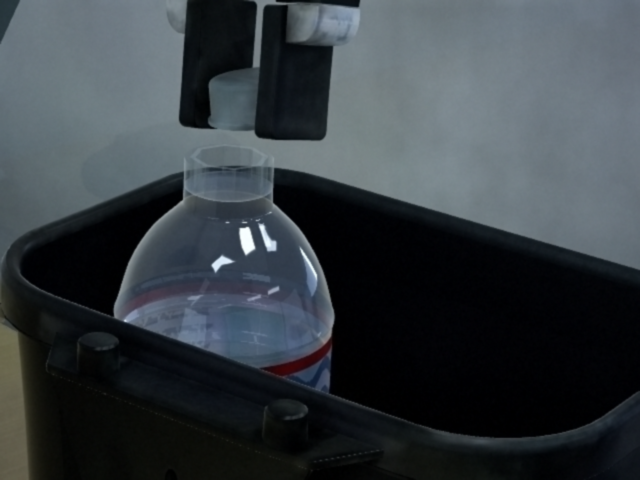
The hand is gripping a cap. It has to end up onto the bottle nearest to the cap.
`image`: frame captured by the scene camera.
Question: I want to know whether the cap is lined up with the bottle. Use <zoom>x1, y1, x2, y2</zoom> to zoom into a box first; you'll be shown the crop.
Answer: <zoom>140, 20, 340, 220</zoom>
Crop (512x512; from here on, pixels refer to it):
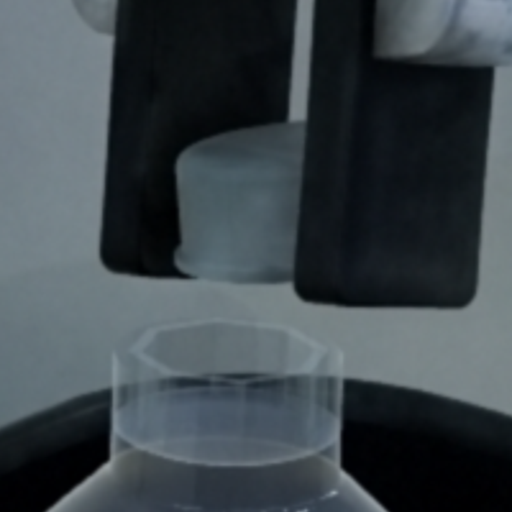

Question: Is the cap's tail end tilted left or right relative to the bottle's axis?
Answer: Left

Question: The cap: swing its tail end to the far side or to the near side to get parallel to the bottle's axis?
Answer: Near side

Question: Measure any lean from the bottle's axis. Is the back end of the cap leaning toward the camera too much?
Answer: No

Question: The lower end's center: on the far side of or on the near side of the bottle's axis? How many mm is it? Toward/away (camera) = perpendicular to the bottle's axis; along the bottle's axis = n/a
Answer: Far side, 6.1 mm

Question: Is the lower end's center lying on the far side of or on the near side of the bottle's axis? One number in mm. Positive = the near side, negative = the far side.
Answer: -6.1
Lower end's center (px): (307, 252)
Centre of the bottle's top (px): (228, 350)
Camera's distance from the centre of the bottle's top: 58.3 cm
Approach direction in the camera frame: [-0.05, 0.93, 0.36]
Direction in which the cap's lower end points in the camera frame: [0.09, 0.96, 0.28]

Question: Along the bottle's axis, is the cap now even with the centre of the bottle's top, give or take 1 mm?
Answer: No
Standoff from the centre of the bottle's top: 9.7 mm
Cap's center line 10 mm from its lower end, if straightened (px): (310, 165)
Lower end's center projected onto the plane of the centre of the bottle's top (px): (304, 334)
